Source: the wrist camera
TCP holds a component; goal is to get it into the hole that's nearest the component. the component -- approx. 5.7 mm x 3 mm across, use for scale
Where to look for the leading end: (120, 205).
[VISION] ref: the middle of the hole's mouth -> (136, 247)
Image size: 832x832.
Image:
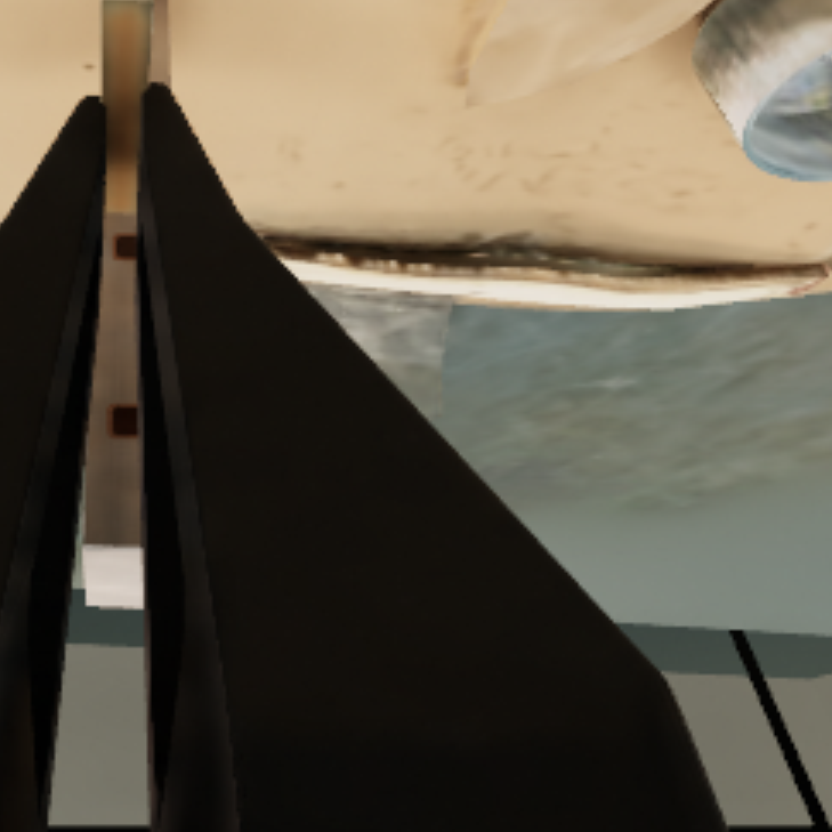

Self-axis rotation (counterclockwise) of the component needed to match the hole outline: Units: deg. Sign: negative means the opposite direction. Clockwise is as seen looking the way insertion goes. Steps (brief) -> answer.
Across its leading end, its midline runs from (100, 204) to (141, 205)
Matched to the hole, that would run from (100, 204) to (141, 206)
So it's rolled about 0°
=> 0

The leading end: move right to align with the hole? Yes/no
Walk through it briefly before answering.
Leading end at (120, 205), hole at (136, 247)
Gap along the axis ≈ 19.6 mm
Pushed straight in, it lands at (120, 275)
Its miss has a component of 16.0 px left
Scale that way ≈ 6.43 px/mm
Offset = 16.0 / 6.43 = 2.5 mm
=> Yes

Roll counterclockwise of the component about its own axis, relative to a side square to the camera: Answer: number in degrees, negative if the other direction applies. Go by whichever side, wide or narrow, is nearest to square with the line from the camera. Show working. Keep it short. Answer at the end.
Across its leading end, its midline runs from (100, 204) to (141, 205)
Square to the camera, that would run from (100, 204) to (141, 206)
So it's rolled about 1° counterclockwise
=> +1

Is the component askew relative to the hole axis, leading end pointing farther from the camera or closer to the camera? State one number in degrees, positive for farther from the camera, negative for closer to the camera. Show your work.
Leading end at (120, 205)
30 mm back along its center line: (125, 70)
If it were straight, that would be at (122, 66)
The difference has a component of 3.9 px closer to the camera
At about 6.68 px/mm, that's 3.9 / 6.68 = 0.6 mm
Its tail end leans asin(0.6 / 30) = 1° that way, so its leading end points farther from the camera
=> +1

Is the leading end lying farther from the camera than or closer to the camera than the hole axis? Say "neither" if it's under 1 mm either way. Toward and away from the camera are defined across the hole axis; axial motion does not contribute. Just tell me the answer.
Closer

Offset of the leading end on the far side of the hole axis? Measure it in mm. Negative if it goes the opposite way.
-4.7
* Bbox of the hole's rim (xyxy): [116, 236, 157, 258]
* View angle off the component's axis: 30°
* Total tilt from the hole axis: 1°
